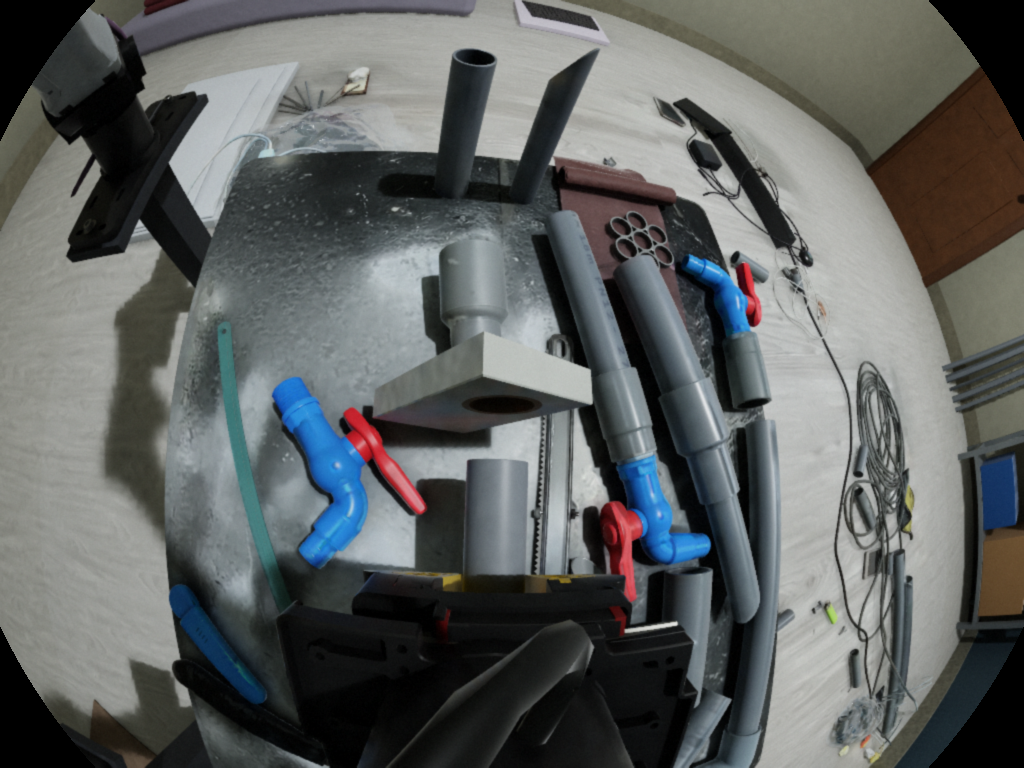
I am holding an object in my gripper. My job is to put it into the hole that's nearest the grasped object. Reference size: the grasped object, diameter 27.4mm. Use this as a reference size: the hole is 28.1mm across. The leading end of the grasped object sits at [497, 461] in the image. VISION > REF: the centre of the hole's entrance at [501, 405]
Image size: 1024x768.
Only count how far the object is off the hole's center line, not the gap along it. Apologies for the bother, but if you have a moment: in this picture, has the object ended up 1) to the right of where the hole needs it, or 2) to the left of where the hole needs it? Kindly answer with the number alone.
2
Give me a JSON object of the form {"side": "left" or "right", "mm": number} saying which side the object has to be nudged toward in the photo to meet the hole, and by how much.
{"side": "right", "mm": 2}
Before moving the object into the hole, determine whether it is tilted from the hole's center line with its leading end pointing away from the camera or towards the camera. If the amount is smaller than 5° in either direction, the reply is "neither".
neither
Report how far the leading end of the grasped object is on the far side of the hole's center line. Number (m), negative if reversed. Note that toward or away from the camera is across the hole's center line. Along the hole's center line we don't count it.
+0.013
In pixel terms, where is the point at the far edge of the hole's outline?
[501, 413]
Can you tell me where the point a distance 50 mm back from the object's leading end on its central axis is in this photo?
[494, 572]
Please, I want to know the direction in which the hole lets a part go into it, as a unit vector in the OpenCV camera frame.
[0.00, -0.96, 0.29]
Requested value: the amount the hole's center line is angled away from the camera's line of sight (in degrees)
76°
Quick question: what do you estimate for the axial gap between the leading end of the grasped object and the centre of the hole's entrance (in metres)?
0.023 m
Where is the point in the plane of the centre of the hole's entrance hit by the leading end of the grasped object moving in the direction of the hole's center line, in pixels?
[498, 412]
